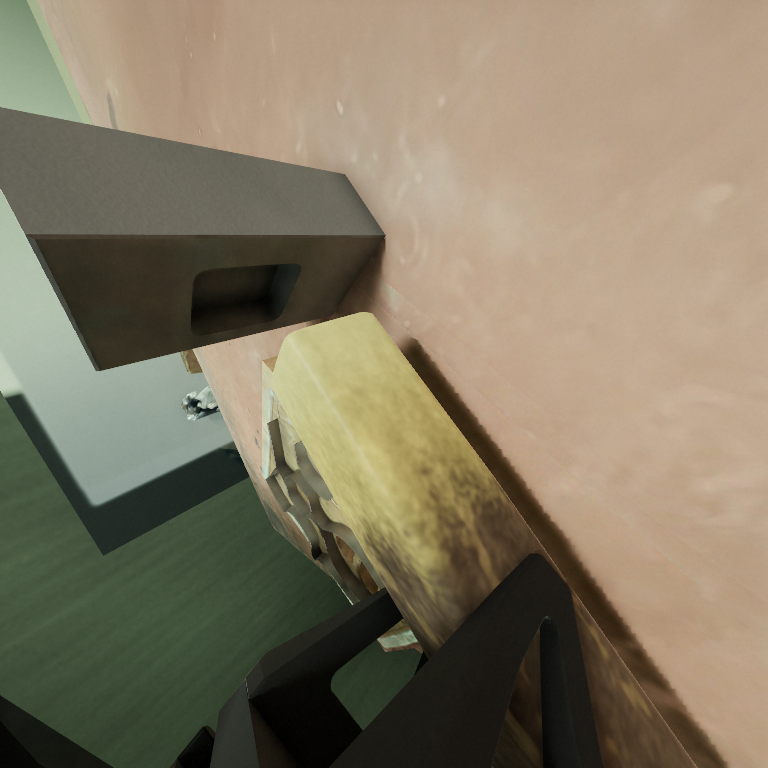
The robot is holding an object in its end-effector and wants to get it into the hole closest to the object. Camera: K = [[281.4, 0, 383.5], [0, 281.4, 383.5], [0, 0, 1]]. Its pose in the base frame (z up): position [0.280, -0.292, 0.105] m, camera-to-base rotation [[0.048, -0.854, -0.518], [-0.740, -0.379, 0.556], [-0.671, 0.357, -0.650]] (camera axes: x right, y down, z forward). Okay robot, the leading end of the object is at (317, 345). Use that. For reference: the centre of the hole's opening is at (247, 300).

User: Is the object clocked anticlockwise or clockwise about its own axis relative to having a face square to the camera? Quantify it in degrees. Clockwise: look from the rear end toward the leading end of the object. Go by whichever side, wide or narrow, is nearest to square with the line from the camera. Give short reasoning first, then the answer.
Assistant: Across its leading end, its midline runs from (273, 360) to (354, 333)
Square to the camera, that would run from (276, 370) to (357, 321)
So it's rolled about 31° clockwise
=> 31° clockwise
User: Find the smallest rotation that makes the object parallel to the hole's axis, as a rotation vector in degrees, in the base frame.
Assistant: [1, -1, -4]
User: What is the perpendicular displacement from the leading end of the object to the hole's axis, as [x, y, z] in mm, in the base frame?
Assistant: [-6.1, 5.3, 11.8]
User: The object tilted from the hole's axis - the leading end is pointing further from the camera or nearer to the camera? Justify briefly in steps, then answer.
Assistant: If it were straight, the object would be seen about 72° from end-on
It's seen about 68° from end-on
Its rear end leans 72 - 68 = 4° nearer to the camera, so its leading end points further from the camera
=> Further
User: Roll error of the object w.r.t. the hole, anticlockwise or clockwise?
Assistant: Anticlockwise
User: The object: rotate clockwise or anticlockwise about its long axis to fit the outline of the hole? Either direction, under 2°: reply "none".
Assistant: Clockwise
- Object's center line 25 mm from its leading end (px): (352, 399)
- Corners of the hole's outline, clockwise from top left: (192, 270), (305, 262), (279, 319), (190, 338)
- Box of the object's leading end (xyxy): [267, 306, 371, 382]
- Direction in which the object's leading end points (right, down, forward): [-0.55, -0.82, 0.14]
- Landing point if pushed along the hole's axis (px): (279, 283)
